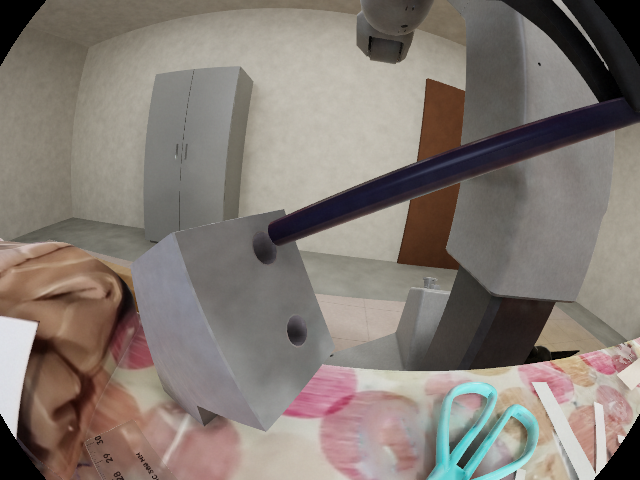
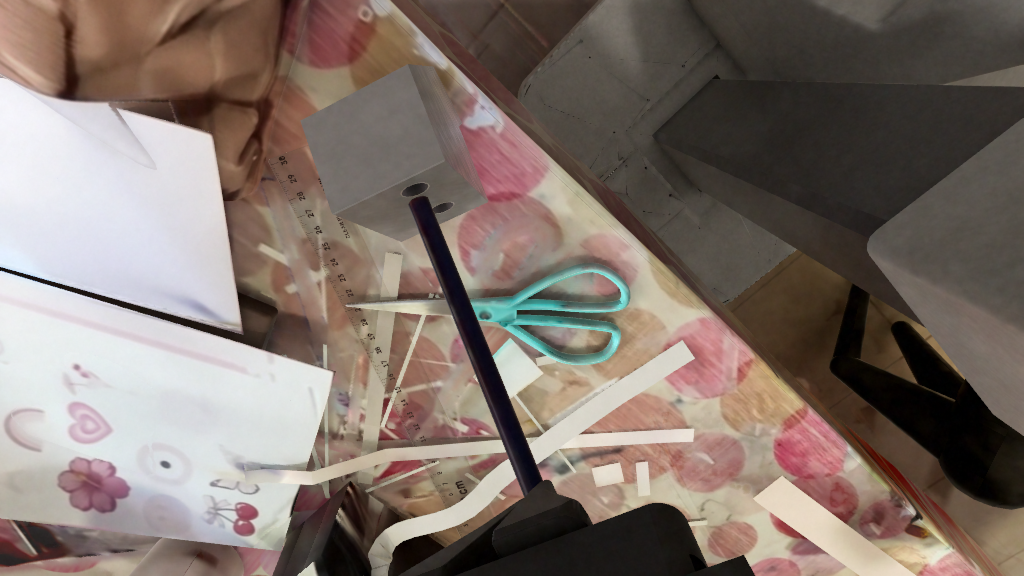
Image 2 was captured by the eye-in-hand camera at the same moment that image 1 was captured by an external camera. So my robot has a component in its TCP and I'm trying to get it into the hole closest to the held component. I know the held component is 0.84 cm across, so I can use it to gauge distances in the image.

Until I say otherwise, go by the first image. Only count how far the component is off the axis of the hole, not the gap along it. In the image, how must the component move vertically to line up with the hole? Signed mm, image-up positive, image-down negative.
-3.1 mm
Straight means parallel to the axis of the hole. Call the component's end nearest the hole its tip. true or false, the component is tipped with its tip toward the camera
true
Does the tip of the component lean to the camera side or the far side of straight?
It leans to the camera side, by 1.7°.
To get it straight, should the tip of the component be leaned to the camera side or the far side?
Lean it 1.7° to the far side.
